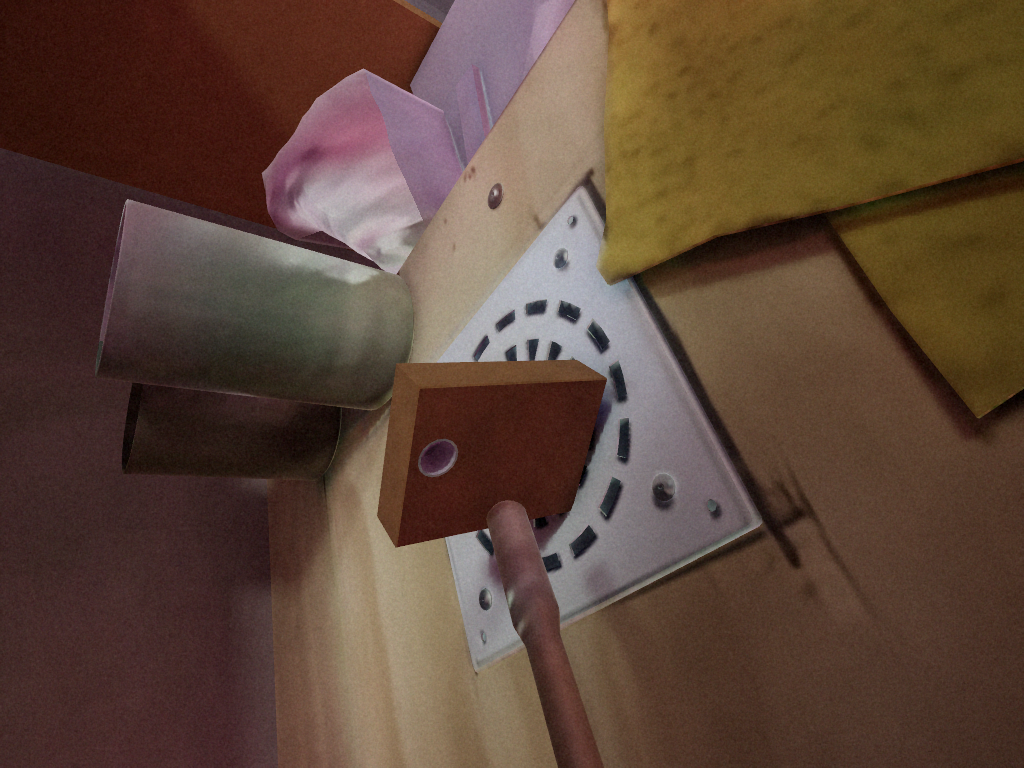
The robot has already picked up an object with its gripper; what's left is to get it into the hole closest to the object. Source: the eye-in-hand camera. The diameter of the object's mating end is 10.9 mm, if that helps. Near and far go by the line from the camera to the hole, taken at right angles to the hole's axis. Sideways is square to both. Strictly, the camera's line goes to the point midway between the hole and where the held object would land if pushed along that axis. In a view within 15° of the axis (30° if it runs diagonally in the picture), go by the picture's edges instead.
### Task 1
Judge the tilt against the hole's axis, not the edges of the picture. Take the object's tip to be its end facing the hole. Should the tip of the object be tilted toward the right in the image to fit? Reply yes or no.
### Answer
no
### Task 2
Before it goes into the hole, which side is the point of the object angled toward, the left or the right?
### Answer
It's angled toward the right.
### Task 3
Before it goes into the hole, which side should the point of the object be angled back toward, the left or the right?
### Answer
It should be angled back toward the left.
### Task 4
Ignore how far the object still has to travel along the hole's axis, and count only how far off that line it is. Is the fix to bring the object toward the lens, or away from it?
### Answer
Toward the lens, 6 mm.
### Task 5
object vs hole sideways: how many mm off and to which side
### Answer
4 mm, right
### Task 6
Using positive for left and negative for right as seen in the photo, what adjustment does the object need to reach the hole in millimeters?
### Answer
+4 mm
